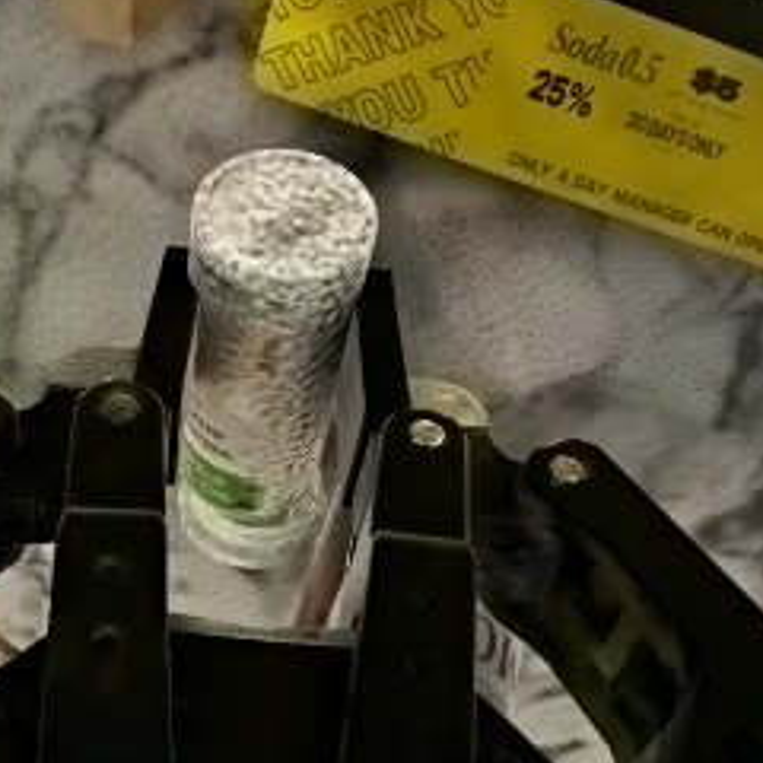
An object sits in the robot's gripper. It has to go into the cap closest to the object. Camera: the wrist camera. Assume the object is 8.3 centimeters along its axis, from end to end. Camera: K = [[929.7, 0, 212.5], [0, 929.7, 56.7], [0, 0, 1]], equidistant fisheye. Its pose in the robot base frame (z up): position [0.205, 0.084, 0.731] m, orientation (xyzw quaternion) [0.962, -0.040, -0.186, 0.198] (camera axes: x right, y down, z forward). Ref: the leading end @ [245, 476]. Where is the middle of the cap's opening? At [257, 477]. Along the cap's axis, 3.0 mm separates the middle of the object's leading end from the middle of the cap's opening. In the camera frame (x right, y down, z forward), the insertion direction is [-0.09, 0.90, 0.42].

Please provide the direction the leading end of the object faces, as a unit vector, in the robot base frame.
[-0.26, -0.95, -0.15]

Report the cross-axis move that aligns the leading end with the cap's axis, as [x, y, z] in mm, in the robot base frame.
[2.1, -0.6, -3.2]

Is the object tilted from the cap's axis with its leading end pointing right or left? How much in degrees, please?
0 degrees

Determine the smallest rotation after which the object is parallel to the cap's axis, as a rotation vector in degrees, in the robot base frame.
[-10, 3, 2]

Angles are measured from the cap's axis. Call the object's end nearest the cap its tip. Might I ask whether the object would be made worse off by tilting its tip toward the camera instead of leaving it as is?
No

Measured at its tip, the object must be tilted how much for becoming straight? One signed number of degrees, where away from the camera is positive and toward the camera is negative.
-11°

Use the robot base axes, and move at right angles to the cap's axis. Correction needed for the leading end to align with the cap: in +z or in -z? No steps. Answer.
-z
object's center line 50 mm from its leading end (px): [266, 340]
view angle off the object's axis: 29 degrees
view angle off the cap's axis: 40 degrees
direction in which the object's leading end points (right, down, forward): [-0.05, 0.82, 0.58]
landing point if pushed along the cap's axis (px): [244, 484]
